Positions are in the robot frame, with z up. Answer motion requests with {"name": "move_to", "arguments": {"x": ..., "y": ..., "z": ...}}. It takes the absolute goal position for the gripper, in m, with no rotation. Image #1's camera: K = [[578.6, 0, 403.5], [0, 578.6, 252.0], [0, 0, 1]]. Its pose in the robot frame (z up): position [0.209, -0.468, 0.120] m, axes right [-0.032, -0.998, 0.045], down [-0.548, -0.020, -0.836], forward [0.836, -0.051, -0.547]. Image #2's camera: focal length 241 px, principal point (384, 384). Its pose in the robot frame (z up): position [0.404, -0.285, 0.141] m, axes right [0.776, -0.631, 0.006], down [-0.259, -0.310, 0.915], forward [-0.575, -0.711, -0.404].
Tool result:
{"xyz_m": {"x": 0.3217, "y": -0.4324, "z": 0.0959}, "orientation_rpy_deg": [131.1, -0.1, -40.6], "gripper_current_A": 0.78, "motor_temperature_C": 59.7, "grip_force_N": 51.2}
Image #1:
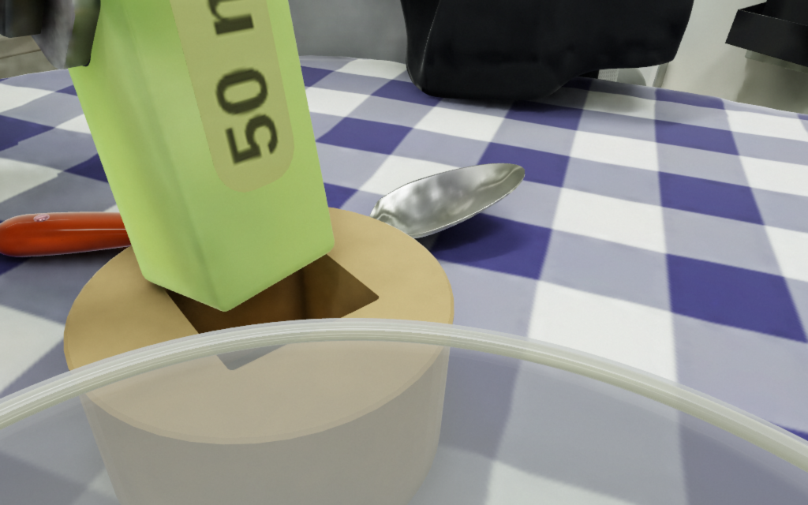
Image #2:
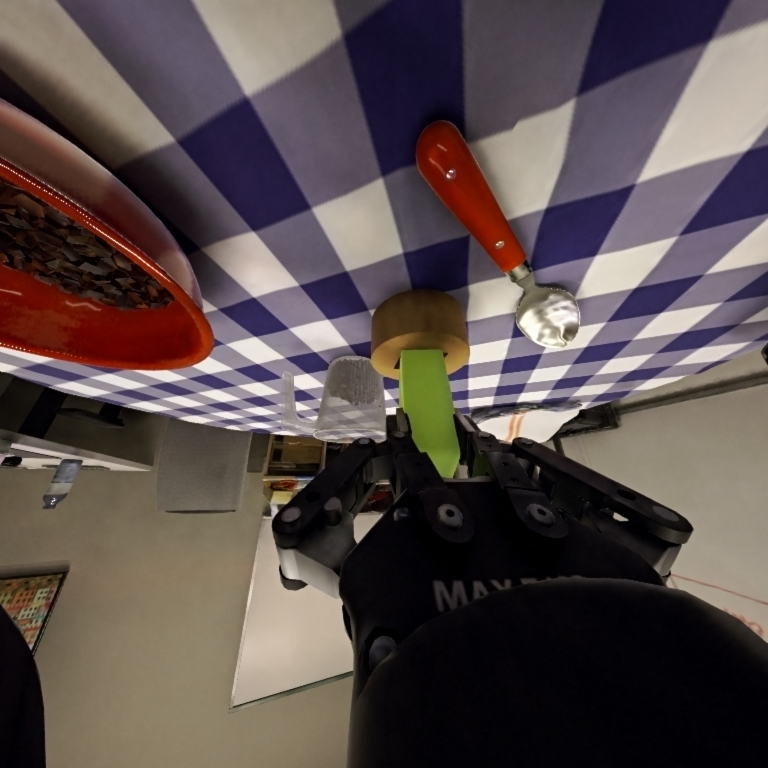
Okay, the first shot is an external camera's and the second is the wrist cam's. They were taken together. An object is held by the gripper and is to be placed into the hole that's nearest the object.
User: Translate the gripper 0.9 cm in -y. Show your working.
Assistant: Now at {"x": 0.3217, "y": -0.4324, "z": 0.0959}
Move by {"x": 0.0000, "y": -0.0090, "z": 0.0000}
x: 0.3217 + 0.0000 = 0.3217
y: -0.4324 - 0.0090 = -0.4414
z: 0.0959 + 0.0000 = 0.0959
So: {"name": "move_to", "arguments": {"x": 0.3217, "y": -0.4414, "z": 0.0959}}
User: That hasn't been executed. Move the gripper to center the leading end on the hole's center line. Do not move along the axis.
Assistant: {"name": "move_to", "arguments": {"x": 0.3182, "y": -0.4387, "z": 0.0959}}
